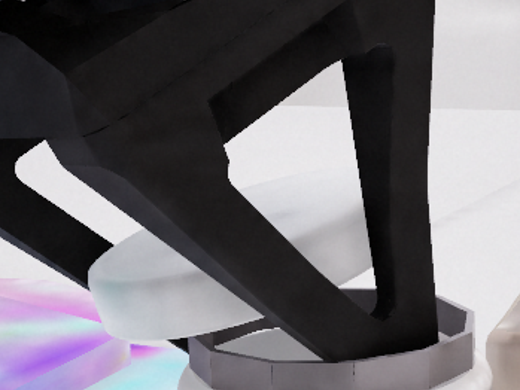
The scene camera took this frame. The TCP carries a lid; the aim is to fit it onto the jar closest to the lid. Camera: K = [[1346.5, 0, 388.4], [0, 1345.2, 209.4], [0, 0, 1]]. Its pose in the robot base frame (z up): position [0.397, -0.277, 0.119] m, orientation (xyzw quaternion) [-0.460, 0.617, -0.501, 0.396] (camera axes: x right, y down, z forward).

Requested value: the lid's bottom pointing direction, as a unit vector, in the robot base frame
[0.00, -0.27, -0.96]
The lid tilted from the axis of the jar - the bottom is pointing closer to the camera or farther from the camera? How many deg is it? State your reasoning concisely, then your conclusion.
If it were straight, the lid would be seen about 77° from end-on
It's seen about 75° from end-on
Its top leans 77 - 75 = 2° closer to the camera, so its bottom points farther from the camera
So: 2 deg farther
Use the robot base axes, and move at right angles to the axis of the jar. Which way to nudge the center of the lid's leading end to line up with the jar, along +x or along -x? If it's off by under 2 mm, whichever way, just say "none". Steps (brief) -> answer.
Move right ≈ 14.3 mm, along [-0.19, -0.98, 0.00]
Move farther from the camera ≈ -7.5 mm, along [0.98, -0.19, 0.00]
x: 14.3 × -0.19 + -7.5 × 0.98 = -10.1 mm
So: -x
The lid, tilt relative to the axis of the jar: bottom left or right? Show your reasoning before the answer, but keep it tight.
Bottom at (255, 272)
10 mm back along its center line: (239, 224)
If it were straight, that would be at (253, 221)
The difference has a component of 13.9 px left
At about 5.27 px/mm, that's 13.9 / 5.27 = 2.6 mm
Its top leans asin(2.6 / 10) = 15° that way, so its bottom points right
So: Right
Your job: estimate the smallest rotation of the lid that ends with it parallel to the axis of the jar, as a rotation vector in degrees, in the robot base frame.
[15, 0, 0]
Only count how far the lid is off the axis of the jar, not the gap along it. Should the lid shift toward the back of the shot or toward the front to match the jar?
Toward the front
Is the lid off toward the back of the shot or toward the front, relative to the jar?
Toward the back
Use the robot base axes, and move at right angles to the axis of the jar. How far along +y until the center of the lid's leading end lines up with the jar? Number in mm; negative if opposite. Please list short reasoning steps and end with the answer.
Move right ≈ 14.3 mm, along [-0.19, -0.98, 0.00]
Move farther from the camera ≈ -7.5 mm, along [0.98, -0.19, 0.00]
y: 14.3 × -0.98 + -7.5 × -0.19 = -12.6 mm
So: -12.6
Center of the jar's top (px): (333, 321)
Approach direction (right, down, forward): [0.03, 0.98, 0.19]
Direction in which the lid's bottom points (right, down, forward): [0.29, 0.93, 0.24]
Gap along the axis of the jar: 8.5 mm
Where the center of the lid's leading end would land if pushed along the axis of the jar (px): (257, 314)
